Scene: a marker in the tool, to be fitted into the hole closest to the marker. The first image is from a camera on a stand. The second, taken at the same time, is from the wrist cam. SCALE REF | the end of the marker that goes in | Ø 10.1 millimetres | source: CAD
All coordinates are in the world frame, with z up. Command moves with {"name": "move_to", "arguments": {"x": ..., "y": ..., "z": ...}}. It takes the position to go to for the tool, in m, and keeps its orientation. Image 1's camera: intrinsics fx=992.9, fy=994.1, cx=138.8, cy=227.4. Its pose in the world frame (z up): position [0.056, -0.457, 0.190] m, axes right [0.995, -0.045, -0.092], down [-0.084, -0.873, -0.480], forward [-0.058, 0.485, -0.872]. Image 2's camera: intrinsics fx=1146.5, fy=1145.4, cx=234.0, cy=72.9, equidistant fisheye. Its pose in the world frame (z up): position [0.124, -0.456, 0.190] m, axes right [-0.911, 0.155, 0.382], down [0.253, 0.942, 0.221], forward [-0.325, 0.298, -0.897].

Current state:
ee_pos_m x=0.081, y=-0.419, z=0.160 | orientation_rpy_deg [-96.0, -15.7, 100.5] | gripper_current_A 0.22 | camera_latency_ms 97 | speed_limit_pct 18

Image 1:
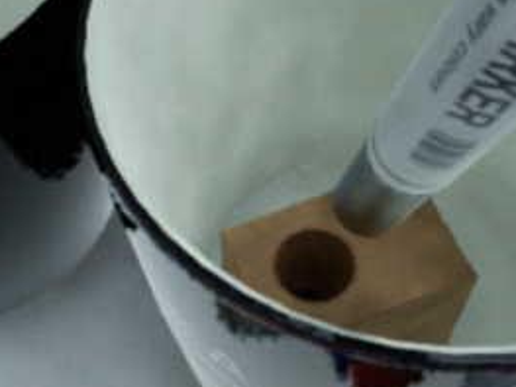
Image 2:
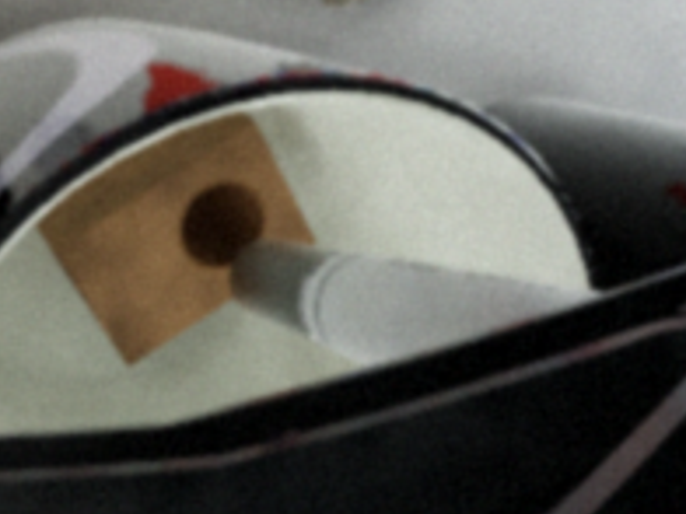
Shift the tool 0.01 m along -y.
{"name": "move_to", "arguments": {"x": 0.081, "y": -0.429, "z": 0.160}}
